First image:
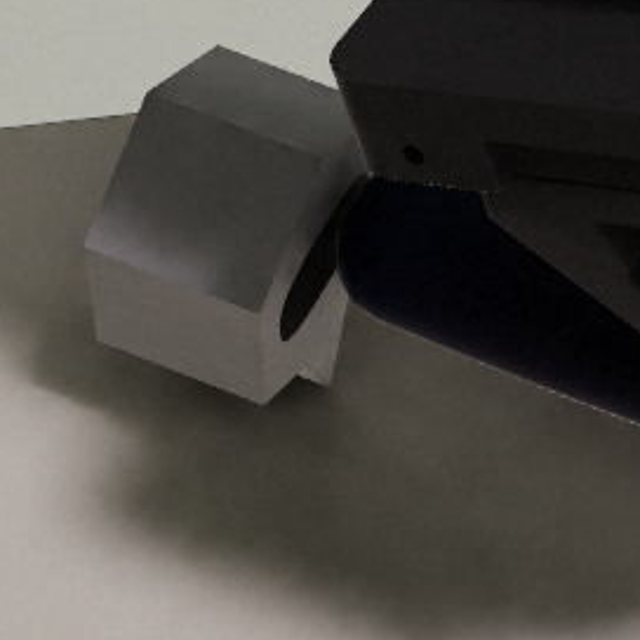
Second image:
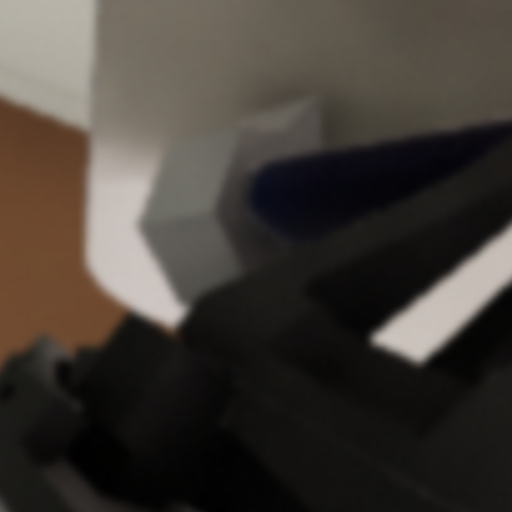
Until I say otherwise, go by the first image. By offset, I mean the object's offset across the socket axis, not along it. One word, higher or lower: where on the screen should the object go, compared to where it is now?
lower
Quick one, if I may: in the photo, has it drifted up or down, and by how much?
Up, 7 mm
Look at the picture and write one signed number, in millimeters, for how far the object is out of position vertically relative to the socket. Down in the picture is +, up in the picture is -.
-7 mm
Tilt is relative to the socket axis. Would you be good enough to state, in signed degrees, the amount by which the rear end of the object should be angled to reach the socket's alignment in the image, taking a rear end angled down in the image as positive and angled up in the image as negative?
-4°
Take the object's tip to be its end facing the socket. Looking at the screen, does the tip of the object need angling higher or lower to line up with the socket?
Lower
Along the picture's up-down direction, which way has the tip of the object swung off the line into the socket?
Upward
